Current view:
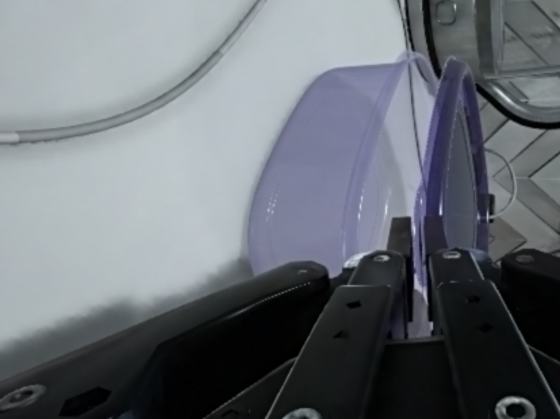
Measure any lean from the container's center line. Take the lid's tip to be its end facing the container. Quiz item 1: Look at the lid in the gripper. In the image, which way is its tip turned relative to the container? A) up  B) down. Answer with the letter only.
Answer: B
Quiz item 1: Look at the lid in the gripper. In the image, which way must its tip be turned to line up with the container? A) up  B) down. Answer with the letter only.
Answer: A
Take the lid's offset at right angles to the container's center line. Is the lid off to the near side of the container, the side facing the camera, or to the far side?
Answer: far
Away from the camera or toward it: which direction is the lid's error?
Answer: Away from the camera.
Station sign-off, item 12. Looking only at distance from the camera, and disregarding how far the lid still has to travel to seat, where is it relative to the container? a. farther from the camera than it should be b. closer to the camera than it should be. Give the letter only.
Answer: a
